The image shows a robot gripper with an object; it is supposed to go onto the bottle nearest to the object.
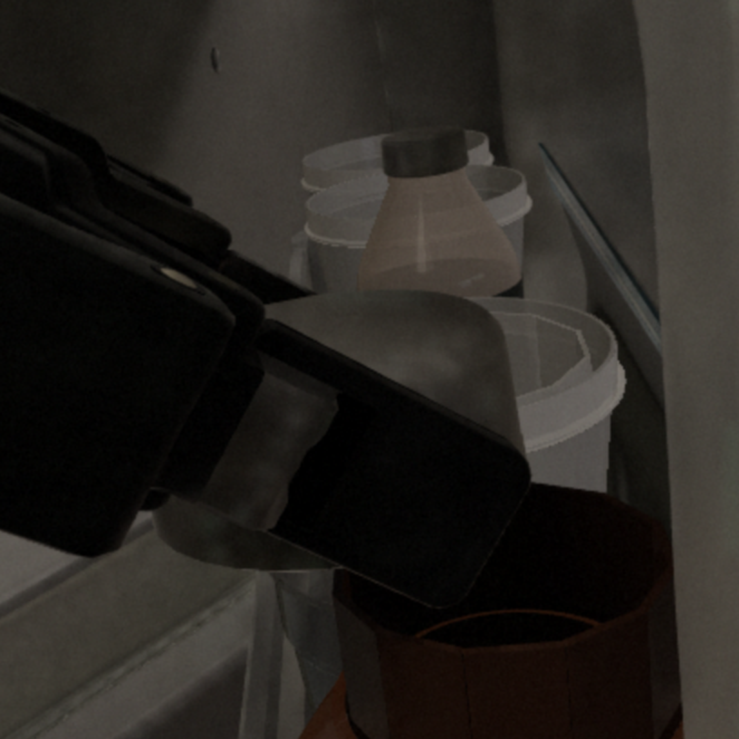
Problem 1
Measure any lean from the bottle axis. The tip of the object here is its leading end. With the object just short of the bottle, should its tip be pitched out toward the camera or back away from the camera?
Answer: Back away from the camera
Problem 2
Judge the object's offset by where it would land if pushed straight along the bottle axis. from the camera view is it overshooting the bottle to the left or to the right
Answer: to the left
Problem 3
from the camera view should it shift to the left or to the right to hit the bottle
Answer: to the right
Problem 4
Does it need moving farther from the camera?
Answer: No.
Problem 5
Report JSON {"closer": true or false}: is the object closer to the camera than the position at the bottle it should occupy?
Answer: {"closer": false}
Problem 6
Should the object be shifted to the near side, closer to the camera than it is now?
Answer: Yes
